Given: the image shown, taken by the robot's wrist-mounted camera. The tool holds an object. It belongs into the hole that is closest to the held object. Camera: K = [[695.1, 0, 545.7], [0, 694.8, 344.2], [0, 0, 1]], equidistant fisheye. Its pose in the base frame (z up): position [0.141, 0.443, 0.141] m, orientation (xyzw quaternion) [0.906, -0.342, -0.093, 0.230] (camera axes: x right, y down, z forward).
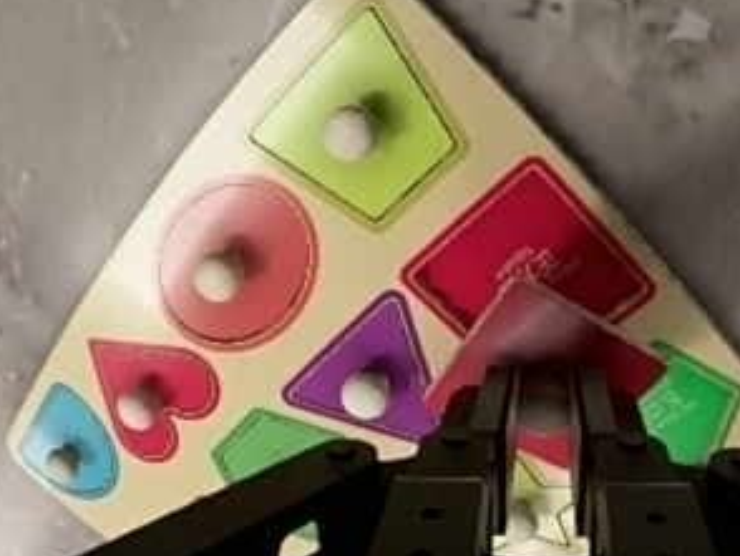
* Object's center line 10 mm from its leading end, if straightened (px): (543, 401)
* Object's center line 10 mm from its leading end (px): (543, 406)
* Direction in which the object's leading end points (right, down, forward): [0.01, -0.61, 0.79]
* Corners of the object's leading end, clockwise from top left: (515, 269), (671, 358), (566, 463), (422, 395)
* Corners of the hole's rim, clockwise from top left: (408, 276), (534, 164), (647, 290), (522, 385)
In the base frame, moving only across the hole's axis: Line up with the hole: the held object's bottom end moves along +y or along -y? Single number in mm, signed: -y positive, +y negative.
-13.3
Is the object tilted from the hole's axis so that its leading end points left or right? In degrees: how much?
1 deg left
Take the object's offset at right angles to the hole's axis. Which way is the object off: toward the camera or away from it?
Away from the camera, 13.6 mm.
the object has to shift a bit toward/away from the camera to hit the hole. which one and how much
toward, 13.6 mm
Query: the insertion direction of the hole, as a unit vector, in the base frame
[0.00, 0.00, -1.00]
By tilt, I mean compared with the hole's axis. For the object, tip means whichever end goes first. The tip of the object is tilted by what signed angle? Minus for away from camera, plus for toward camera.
+9°
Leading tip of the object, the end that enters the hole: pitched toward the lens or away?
Toward the lens
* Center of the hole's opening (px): (527, 282)
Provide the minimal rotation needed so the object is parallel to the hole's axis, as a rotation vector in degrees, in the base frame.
[-7, 6, 0]
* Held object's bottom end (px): (544, 377)
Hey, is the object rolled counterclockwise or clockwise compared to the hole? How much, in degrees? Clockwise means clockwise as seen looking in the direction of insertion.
15 deg counterclockwise
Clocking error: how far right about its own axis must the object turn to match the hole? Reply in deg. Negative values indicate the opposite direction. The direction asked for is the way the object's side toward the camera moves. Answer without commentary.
15
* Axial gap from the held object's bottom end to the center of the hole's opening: 23.4 mm
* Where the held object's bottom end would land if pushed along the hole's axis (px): (545, 331)
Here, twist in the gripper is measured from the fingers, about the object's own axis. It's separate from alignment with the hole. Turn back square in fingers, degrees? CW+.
-32°
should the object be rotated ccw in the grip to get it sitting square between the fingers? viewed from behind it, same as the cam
yes
